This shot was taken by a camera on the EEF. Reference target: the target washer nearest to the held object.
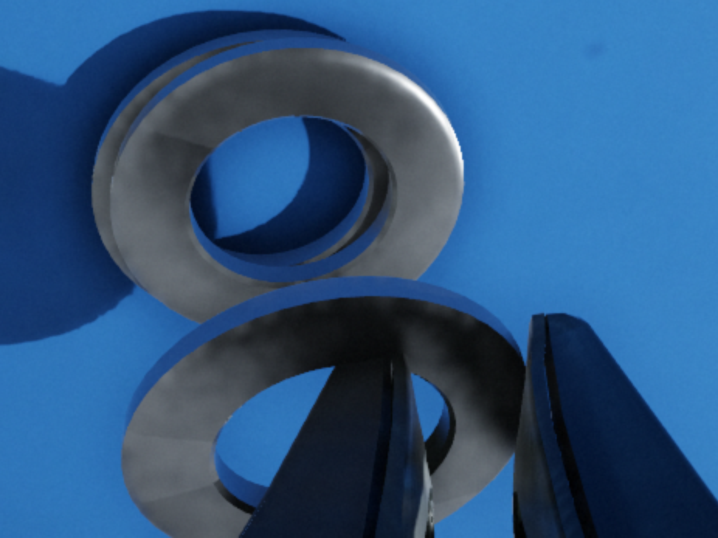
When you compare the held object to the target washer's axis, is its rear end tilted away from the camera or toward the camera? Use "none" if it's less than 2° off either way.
away

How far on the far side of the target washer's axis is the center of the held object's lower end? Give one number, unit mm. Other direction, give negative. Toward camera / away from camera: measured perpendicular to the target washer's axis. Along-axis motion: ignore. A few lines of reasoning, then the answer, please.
Leading end at (330, 415), target washer at (293, 204)
Gap along the axis ≈ 18.2 mm
Pushed straight on, it lands at (308, 257)
Its miss has a component of 55.0 px away from the camera
Scale that way ≈ 9.28 px/mm
Offset = 55.0 / 9.28 = 5.9 mm
Final answer: 5.9
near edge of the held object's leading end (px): (311, 277)
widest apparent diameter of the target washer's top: 357 px
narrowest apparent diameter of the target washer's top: 283 px
